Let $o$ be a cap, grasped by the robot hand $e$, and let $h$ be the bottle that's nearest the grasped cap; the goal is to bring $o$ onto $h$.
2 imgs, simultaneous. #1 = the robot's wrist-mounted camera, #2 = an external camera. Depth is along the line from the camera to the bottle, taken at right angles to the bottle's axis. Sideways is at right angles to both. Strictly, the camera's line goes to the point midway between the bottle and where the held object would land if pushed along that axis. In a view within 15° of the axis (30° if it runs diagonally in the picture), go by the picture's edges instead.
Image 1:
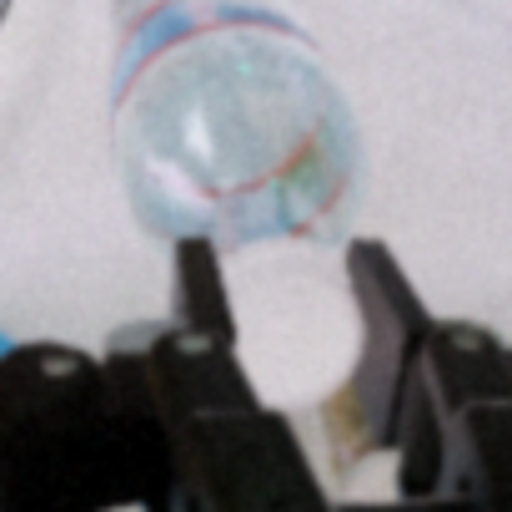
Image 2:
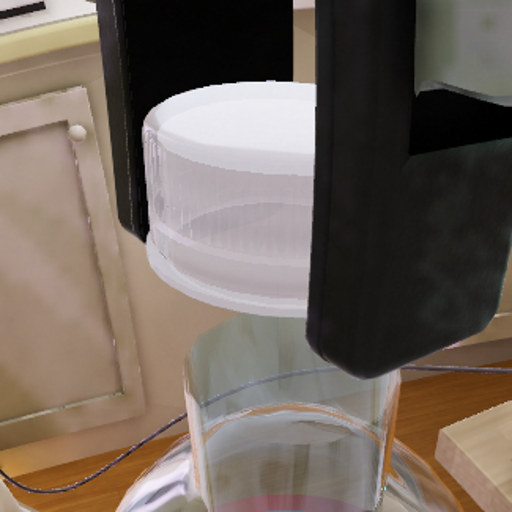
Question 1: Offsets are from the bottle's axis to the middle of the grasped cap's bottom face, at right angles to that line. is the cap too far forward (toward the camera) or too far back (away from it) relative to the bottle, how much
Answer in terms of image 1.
too far forward, 2.9 mm
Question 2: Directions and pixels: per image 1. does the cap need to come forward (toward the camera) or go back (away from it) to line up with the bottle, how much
back, 2.9 mm
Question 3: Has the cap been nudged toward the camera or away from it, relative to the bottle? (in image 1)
Toward it
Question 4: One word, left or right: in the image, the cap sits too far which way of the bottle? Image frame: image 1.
left
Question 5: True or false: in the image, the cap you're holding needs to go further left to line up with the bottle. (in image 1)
False
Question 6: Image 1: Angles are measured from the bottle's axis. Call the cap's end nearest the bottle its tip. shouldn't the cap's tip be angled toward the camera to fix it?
yes
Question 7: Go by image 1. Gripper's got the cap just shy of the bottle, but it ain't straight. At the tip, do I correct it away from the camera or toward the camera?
Toward
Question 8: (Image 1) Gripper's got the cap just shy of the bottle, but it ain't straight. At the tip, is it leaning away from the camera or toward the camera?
Away
